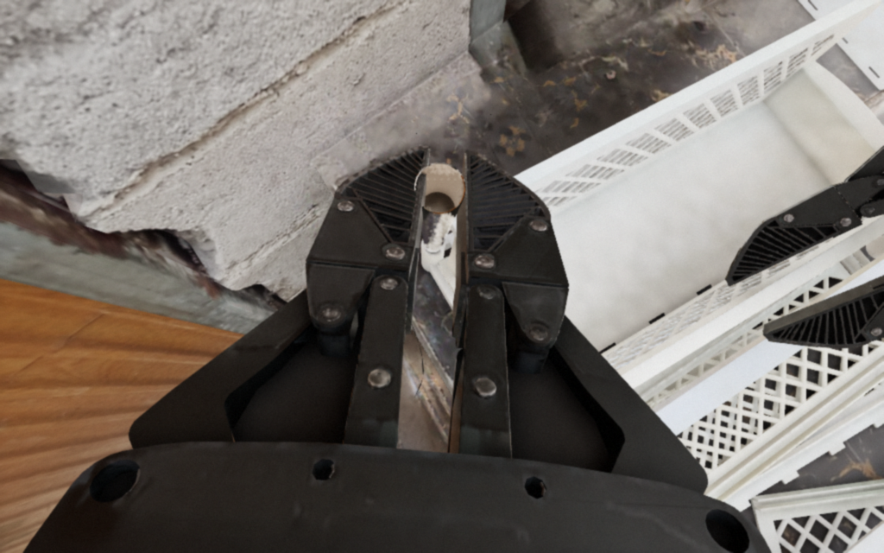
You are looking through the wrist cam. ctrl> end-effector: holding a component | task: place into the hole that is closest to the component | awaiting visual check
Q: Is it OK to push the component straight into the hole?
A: No. Swing the component's back end 14° farther from the camera, pivoting on its lower end. Then push it straight in.
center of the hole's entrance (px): (433, 244)
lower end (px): (433, 243)
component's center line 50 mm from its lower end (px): (433, 238)
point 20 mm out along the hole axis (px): (433, 236)
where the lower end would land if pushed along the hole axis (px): (433, 244)
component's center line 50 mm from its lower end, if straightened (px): (434, 220)
